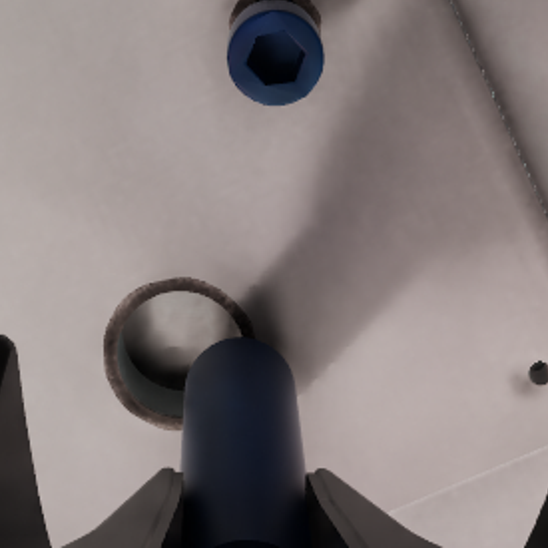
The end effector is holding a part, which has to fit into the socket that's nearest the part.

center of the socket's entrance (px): (180, 354)
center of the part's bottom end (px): (240, 391)
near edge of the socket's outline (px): (183, 290)
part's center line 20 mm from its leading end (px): (242, 467)
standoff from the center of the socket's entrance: 4.5 mm
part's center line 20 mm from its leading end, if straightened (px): (240, 470)
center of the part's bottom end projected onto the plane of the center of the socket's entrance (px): (240, 376)

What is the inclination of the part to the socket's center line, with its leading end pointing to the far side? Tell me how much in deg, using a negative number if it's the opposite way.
1.4

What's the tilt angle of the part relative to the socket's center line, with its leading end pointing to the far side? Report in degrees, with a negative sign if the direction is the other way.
1.4

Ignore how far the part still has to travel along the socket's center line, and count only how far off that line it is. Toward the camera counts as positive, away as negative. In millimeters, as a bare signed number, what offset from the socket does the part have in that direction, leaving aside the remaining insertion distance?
-2.7

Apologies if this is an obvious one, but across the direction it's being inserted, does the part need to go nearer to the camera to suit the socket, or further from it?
nearer

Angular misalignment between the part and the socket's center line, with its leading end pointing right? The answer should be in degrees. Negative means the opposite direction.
-0.7
